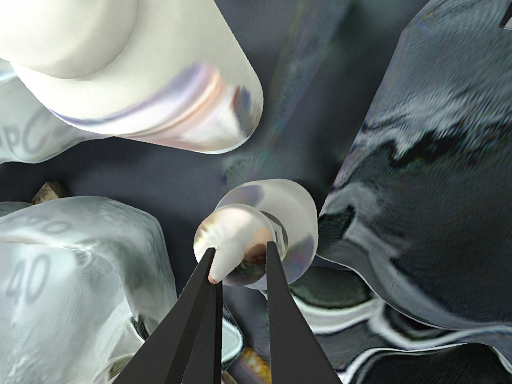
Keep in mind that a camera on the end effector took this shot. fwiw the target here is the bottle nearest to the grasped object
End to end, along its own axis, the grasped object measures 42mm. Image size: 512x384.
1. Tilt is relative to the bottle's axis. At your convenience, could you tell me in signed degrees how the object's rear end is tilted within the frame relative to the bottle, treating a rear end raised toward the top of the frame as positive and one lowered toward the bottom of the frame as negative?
-9°
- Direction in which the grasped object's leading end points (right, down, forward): [0.17, -0.21, 0.96]
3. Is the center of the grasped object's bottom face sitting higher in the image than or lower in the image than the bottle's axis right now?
Higher
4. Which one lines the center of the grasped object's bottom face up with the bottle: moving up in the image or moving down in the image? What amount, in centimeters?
Down, 0.46 cm
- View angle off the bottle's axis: 17 deg
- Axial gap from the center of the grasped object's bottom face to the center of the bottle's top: 0.58 cm
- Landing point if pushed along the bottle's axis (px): (241, 237)
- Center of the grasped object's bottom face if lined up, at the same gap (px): (250, 249)
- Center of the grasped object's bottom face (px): (238, 239)
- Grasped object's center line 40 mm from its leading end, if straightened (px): (214, 261)
